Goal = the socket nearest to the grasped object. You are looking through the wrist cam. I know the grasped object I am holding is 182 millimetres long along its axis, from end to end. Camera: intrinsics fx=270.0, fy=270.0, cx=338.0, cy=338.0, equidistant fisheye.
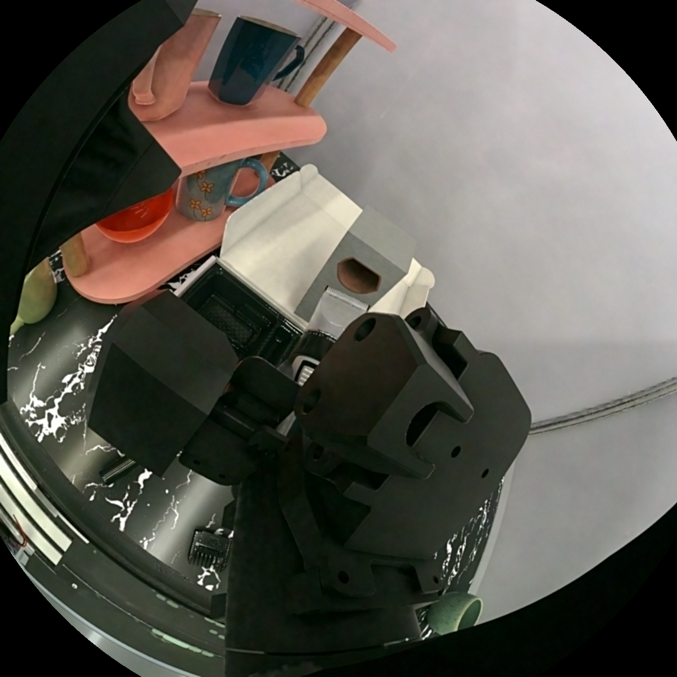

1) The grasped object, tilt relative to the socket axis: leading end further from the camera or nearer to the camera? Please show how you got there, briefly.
If it were straight, the grasped object would be seen about 45° from end-on
It's seen about 49° from end-on
Its rear end leans 49 - 45 = 4° further from the camera, so its leading end points nearer to the camera
Answer: nearer

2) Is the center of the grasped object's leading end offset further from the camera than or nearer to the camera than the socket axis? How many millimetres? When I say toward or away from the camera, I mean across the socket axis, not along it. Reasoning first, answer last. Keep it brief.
Leading end at [349, 294], socket at [357, 277]
Gap along the axis ≈ 31.9 mm
Pushed straight in, it lands at [359, 273]
Its miss has a component of 3.6 px nearer to the camera
Scale that way ≈ 0.78 px/mm
Offset = 3.6 / 0.78 = 4.6 mm
Answer: nearer, 4.6 mm
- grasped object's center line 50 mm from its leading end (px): [327, 338]
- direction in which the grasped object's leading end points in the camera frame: [0.36, -0.77, 0.53]
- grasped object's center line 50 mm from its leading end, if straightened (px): [327, 336]
